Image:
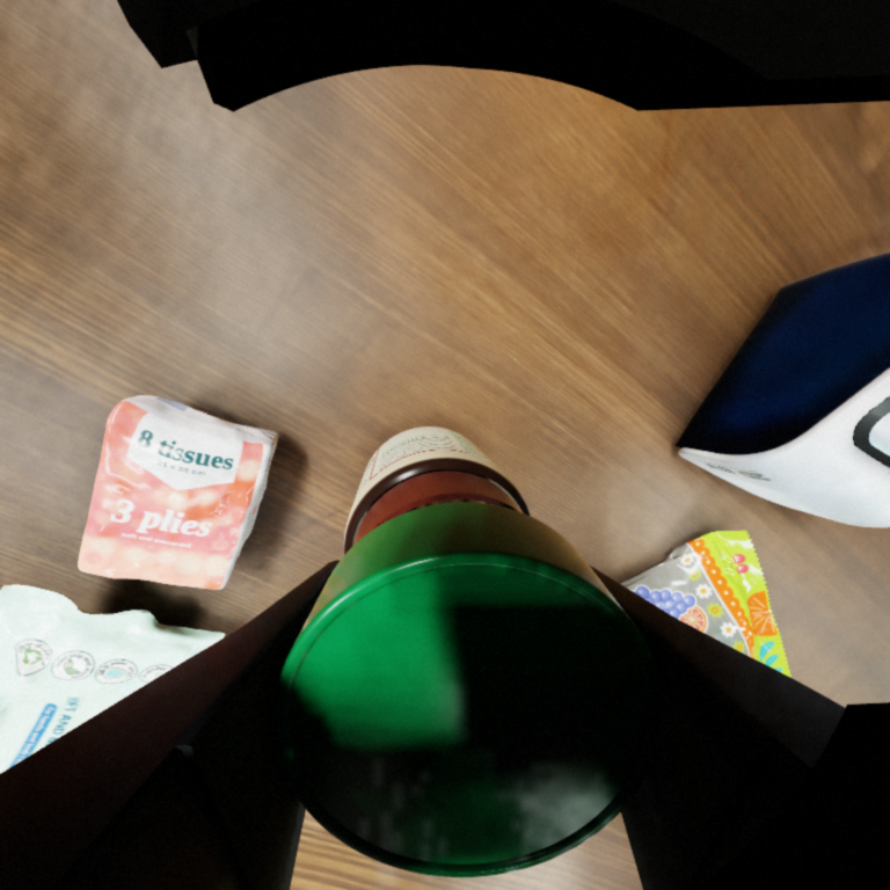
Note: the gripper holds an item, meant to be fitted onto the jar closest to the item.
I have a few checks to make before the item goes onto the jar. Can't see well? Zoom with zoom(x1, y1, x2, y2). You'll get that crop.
zoom(230, 350, 710, 830)
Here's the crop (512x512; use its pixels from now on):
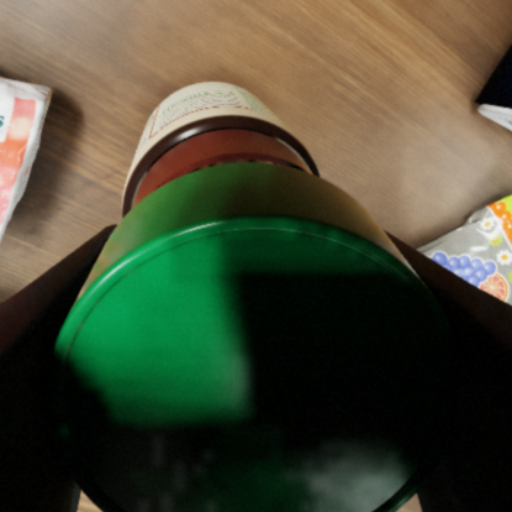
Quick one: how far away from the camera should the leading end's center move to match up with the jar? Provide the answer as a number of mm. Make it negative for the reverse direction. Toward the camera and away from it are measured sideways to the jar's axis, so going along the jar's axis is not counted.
+0.4
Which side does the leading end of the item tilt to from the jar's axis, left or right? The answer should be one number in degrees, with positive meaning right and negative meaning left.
+6
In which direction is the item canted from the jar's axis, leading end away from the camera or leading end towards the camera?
Away
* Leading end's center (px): (247, 309)
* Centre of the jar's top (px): (237, 256)
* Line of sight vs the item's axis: 42°
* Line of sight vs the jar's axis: 39°
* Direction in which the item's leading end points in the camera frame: [-0.02, -0.18, 0.98]
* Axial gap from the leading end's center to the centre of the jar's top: 17.5 mm
